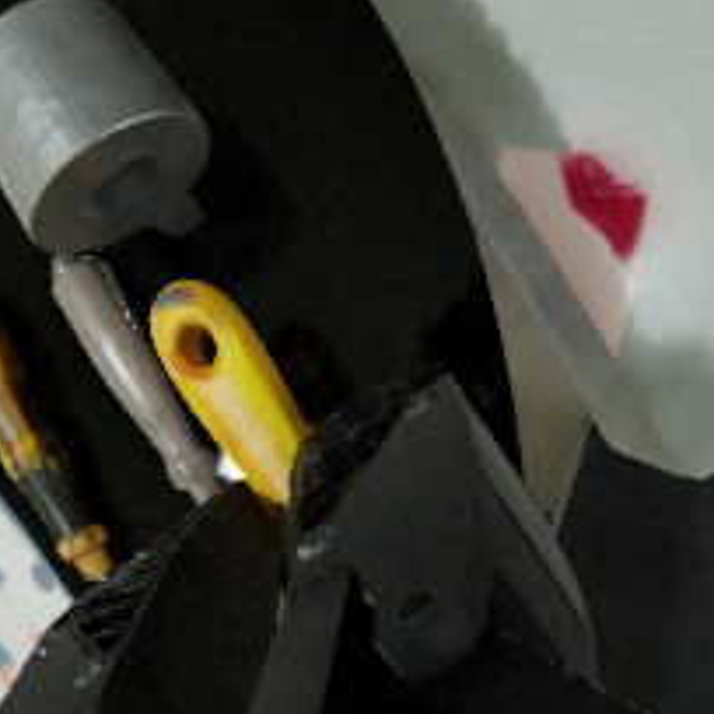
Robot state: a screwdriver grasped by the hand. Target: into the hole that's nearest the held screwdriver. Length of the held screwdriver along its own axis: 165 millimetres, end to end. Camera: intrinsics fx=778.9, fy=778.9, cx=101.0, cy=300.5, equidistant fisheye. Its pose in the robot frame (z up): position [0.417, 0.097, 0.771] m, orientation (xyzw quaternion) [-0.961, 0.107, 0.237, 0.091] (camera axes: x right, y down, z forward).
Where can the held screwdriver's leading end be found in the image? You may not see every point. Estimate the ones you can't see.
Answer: (168, 286)
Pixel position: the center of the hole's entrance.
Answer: (123, 188)
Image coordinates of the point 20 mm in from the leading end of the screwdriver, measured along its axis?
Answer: (218, 363)
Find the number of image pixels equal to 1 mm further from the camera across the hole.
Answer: 2.1
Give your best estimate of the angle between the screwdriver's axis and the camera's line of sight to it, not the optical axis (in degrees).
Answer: 68
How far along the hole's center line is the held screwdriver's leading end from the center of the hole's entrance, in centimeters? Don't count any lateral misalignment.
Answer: 2.6 cm
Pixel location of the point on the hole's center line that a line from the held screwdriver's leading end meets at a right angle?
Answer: (181, 278)
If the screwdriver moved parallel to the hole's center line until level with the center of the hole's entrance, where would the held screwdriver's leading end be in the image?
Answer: (111, 197)
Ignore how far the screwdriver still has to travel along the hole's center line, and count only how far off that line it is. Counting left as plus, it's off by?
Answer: 3 mm
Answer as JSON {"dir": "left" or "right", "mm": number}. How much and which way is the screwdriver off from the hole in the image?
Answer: {"dir": "left", "mm": 3}
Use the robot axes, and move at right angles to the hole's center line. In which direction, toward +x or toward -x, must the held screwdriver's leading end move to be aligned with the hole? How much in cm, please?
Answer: 0.3 cm +x
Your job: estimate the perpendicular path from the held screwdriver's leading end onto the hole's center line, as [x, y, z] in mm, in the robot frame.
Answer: [3.0, 1.2, -0.5]
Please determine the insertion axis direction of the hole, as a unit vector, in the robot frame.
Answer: [-0.37, 0.93, 0.00]
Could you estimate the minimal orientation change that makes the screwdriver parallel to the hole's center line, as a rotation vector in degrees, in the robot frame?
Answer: [2, 1, -1]
